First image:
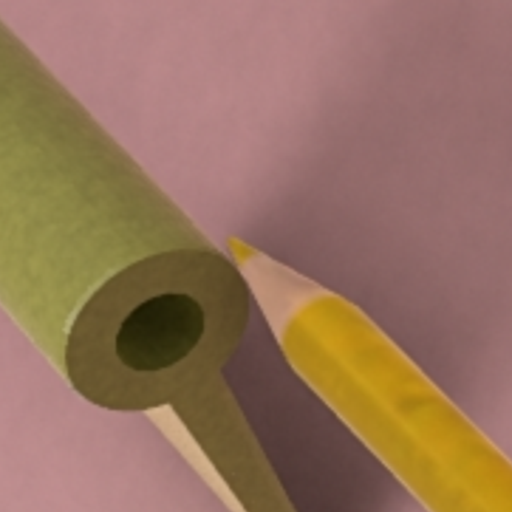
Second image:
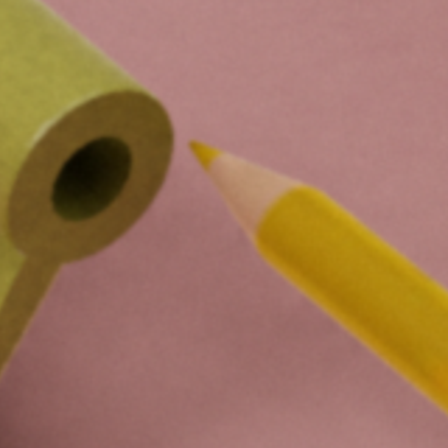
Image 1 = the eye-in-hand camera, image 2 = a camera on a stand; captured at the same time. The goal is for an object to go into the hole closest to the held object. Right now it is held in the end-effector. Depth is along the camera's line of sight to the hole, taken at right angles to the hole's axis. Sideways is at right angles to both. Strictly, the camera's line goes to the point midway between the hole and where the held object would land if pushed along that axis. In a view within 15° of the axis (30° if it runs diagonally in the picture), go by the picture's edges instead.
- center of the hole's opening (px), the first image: [161, 332]
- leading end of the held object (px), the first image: [230, 240]
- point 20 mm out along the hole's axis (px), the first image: [292, 478]
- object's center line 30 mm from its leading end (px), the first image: [441, 456]
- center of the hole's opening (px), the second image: [92, 179]
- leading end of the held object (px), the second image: [191, 143]
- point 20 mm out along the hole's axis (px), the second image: [238, 311]
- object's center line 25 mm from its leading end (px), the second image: [384, 301]
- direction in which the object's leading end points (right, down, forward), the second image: [-0.58, -0.56, 0.59]
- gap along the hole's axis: 0.3 mm
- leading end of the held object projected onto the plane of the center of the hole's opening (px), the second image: [189, 141]
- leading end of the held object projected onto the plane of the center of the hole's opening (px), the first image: [228, 237]
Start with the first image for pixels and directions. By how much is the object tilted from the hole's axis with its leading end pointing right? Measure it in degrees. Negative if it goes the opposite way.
0
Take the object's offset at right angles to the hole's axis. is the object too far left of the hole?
no
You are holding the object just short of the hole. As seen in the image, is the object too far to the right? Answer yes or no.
Yes
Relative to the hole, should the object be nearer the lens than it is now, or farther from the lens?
Farther
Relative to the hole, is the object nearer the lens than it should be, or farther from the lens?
Nearer
